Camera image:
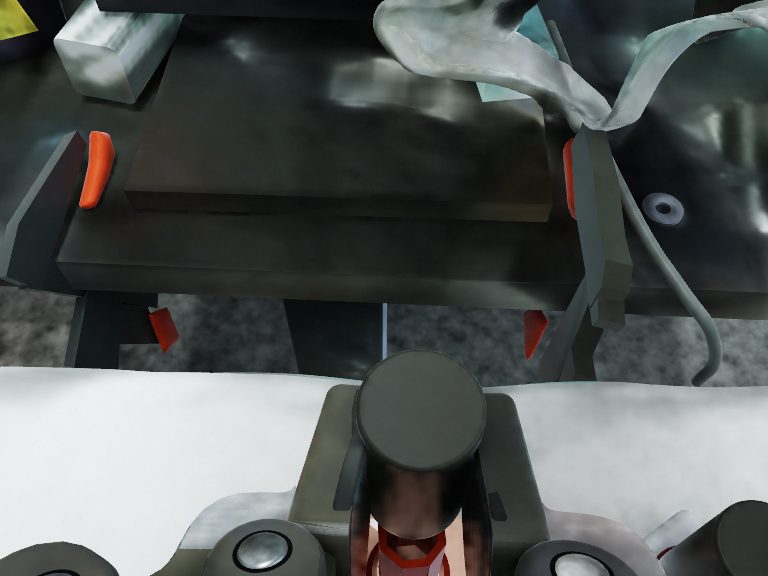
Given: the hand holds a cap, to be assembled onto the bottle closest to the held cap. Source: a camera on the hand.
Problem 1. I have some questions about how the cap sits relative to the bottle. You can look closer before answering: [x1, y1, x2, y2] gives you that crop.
[250, 266, 560, 576]
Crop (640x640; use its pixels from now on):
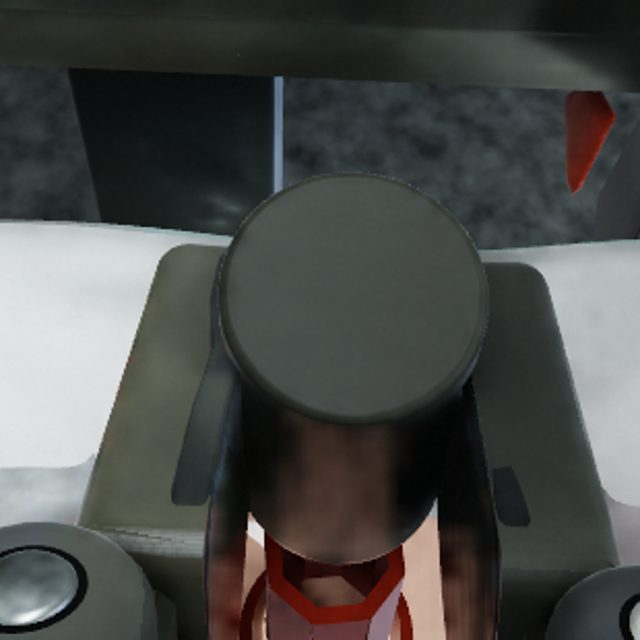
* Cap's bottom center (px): x=338, y=458
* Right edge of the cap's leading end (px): x=442, y=470
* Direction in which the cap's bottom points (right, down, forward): [0.01, 0.54, 0.84]
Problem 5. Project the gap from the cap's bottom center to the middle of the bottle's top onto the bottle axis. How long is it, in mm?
Unclear from nearly end-on: about 3 to 17 mm. A side view would settle it.
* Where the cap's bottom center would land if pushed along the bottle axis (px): x=334, y=501
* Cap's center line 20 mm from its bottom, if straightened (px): x=347, y=367
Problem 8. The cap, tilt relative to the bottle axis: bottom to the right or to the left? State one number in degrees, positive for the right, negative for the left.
0.1
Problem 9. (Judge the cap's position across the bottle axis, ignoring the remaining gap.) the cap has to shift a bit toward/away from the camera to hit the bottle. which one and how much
toward, 4 mm
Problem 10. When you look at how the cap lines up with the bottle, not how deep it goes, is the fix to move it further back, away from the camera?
No
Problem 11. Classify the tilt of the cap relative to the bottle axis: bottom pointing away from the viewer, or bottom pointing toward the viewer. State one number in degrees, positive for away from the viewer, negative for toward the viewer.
1.0
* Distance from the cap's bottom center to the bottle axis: 4 mm
